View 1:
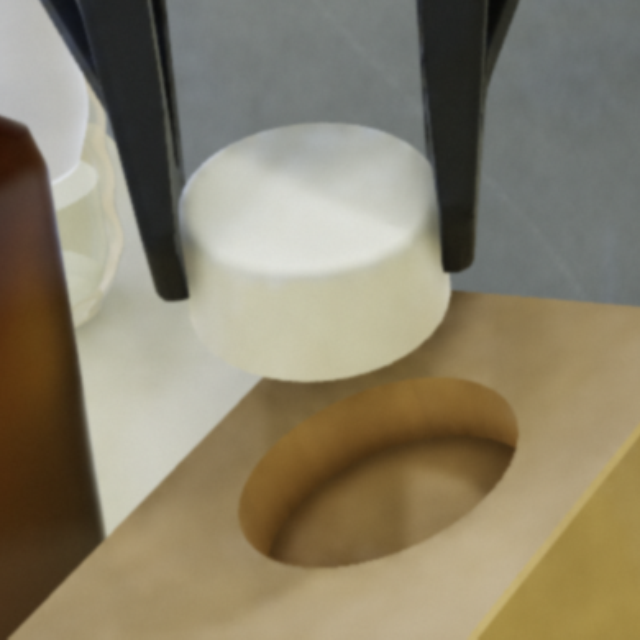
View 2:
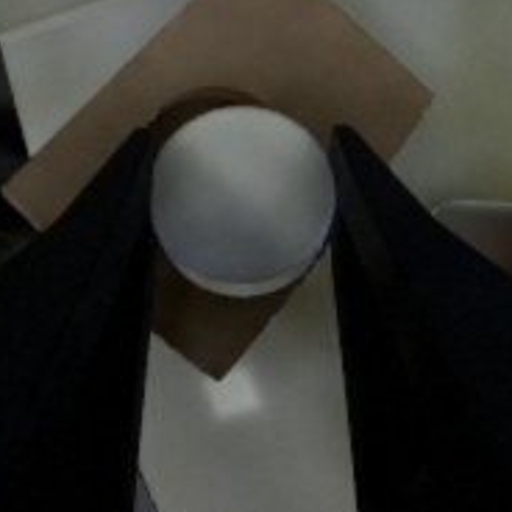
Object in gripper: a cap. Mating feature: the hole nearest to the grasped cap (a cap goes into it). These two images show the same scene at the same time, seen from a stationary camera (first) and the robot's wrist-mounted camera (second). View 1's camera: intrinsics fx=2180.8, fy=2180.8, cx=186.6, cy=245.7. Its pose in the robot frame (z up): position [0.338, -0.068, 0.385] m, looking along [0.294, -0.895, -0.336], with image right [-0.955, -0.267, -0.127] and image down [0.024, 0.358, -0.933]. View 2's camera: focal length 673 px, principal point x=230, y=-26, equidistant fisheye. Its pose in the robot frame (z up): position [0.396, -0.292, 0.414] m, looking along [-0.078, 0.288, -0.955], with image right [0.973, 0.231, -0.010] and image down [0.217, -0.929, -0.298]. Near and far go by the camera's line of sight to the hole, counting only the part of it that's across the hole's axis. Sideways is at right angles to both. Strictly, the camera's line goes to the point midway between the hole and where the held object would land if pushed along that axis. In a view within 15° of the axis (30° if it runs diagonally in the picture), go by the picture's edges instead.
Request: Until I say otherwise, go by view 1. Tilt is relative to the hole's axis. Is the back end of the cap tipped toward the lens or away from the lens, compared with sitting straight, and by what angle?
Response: Toward the lens, 12°
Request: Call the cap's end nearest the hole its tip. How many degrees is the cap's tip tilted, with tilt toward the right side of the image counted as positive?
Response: -14°
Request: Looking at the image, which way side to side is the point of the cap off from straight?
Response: Left
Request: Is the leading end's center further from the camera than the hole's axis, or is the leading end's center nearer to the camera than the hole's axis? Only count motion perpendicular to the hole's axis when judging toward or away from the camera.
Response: Further
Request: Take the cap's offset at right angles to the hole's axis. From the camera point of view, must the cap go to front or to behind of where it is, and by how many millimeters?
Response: To front, 11.3 mm
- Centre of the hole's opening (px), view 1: x=376, y=468
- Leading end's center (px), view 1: x=319, y=296
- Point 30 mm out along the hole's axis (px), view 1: x=281, y=256
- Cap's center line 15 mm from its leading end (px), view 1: x=307, y=192
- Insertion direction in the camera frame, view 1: [0.38, 0.82, 0.43]
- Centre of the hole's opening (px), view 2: x=219, y=165
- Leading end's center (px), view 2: x=242, y=212
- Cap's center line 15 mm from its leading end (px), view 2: x=241, y=189
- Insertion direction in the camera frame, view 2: [-0.25, 0.42, 0.87]
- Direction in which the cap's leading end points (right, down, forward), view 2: [0.02, 0.57, 0.82]
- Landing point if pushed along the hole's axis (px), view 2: x=219, y=220
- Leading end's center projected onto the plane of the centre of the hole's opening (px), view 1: x=370, y=414
